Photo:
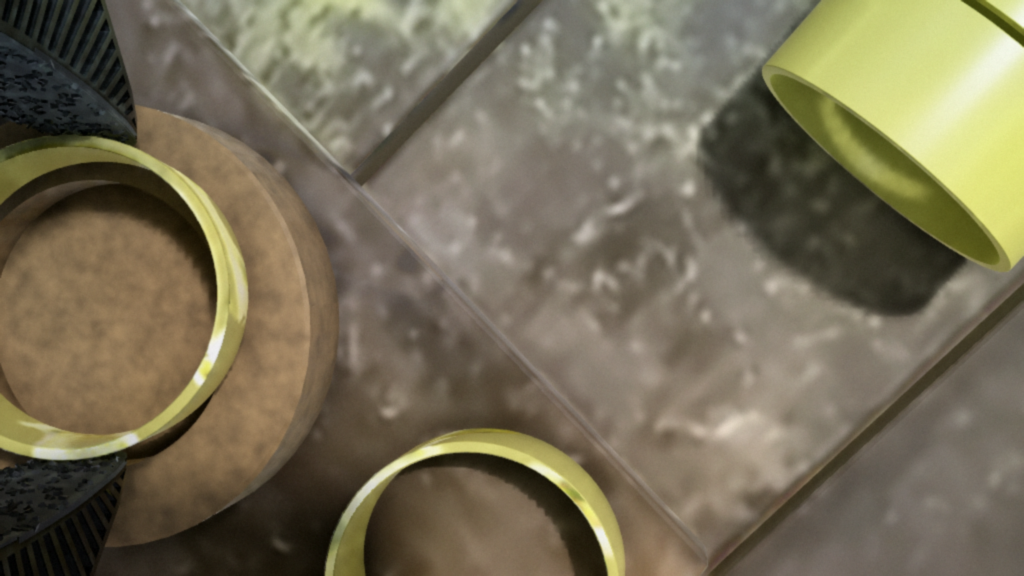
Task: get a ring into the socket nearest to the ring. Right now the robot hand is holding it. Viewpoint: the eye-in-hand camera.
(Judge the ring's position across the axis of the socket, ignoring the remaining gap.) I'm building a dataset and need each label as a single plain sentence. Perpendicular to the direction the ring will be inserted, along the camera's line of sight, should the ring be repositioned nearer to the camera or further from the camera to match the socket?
It should be repositioned further from the camera.
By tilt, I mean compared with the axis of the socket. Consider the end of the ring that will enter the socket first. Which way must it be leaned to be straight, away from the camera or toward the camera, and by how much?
Toward the camera, 13°
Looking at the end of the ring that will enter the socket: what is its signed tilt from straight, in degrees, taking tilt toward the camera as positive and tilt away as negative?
-13°
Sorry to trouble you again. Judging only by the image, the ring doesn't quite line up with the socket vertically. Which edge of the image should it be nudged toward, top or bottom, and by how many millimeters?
Bottom, 5 mm
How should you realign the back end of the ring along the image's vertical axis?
Tilt it down
